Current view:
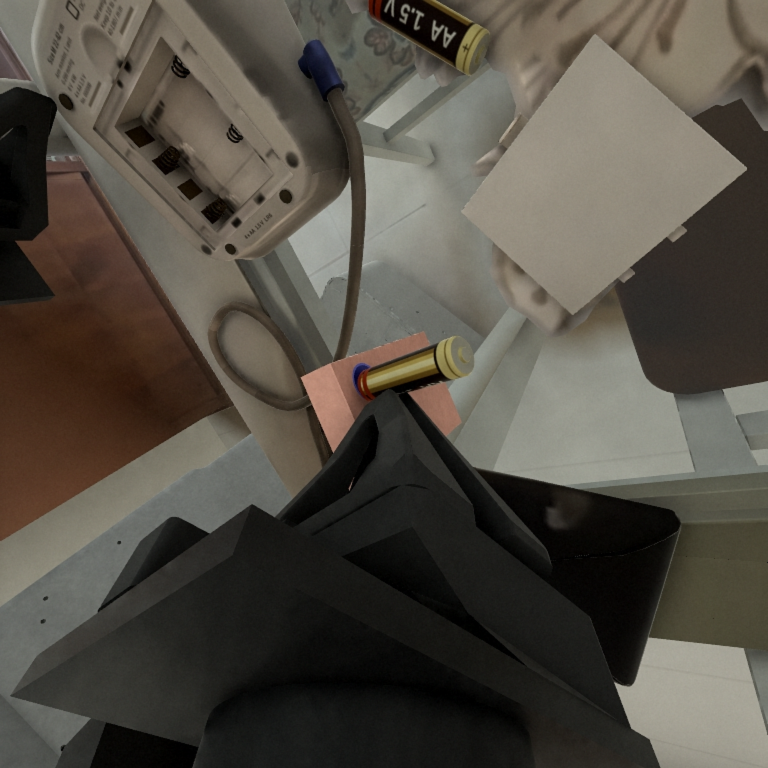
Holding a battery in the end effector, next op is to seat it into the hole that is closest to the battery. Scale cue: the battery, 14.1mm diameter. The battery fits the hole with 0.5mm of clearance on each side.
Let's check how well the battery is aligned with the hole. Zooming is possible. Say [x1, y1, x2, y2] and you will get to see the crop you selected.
[310, 280, 490, 460]
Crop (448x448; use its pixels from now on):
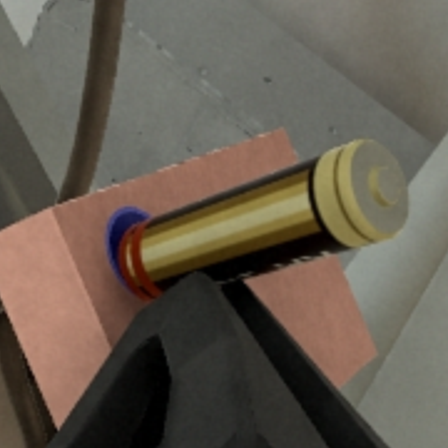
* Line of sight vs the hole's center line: 50.8°
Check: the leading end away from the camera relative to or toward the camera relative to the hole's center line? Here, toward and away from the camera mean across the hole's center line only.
Toward
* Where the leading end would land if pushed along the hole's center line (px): [134, 268]
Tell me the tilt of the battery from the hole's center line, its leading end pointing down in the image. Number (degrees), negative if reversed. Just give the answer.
-2.1
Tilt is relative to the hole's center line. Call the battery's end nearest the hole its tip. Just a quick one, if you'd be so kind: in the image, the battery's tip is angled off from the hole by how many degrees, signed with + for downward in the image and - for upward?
-2.1°
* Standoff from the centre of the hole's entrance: 0.0032 m
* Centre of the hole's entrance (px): [140, 252]
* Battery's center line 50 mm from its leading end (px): [388, 184]
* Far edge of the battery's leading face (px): [175, 252]
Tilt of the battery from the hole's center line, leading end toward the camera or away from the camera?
Away
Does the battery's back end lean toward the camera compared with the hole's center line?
Yes
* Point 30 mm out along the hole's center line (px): [278, 197]
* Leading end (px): [147, 263]
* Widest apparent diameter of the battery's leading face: 83 px
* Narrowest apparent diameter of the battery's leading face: 61 px
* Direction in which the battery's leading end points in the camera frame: [-0.67, 0.22, 0.71]
